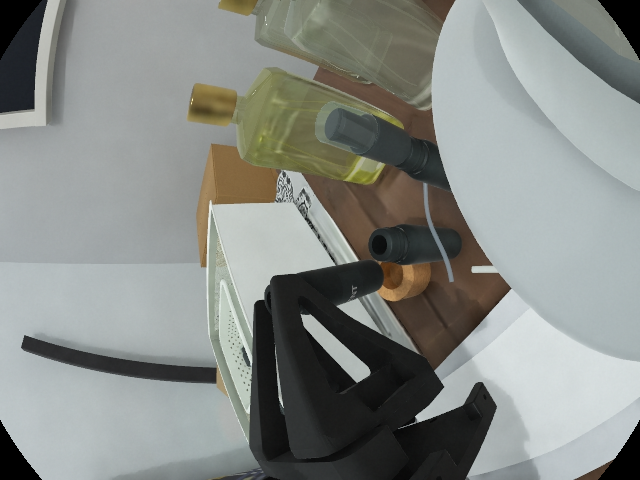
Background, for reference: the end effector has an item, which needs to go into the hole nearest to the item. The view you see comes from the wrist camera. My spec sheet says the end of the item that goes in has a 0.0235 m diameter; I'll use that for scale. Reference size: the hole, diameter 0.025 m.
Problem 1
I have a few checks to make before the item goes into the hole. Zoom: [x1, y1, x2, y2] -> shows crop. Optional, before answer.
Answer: [270, 160, 460, 350]
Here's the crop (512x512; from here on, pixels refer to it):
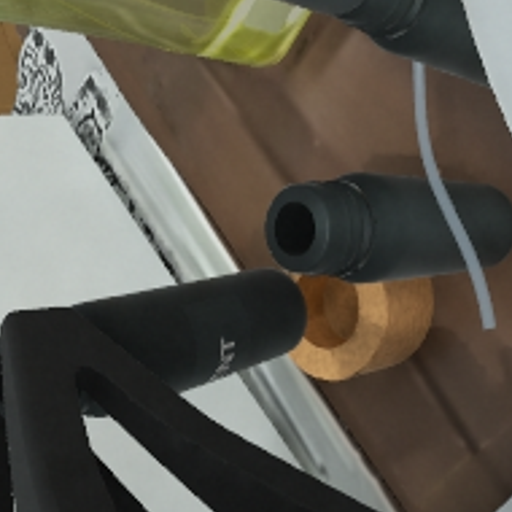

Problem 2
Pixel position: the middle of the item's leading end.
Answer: (273, 310)

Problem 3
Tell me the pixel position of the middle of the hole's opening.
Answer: (324, 306)

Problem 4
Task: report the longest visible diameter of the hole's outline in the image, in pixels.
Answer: 87 px

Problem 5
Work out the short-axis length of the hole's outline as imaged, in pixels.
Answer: 66 px

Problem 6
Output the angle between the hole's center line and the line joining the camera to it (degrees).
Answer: 40°

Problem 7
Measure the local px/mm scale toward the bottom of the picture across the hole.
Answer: 3.5

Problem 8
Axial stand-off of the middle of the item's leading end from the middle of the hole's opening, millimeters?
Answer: 23.4 mm

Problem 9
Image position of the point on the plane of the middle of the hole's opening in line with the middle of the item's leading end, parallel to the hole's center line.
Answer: (329, 303)

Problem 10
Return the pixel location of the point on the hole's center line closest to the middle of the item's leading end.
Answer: (268, 313)

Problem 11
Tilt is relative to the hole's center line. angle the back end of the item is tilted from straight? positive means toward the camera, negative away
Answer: +7°

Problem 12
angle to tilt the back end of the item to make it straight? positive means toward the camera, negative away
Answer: -7°

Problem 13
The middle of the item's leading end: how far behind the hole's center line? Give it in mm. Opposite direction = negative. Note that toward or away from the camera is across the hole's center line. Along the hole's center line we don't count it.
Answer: -1.8

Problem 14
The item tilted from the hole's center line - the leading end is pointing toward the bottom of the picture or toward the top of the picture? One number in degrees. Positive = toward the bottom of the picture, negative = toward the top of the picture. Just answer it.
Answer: -5

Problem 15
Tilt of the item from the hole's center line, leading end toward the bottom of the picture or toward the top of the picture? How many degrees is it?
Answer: up, 5°
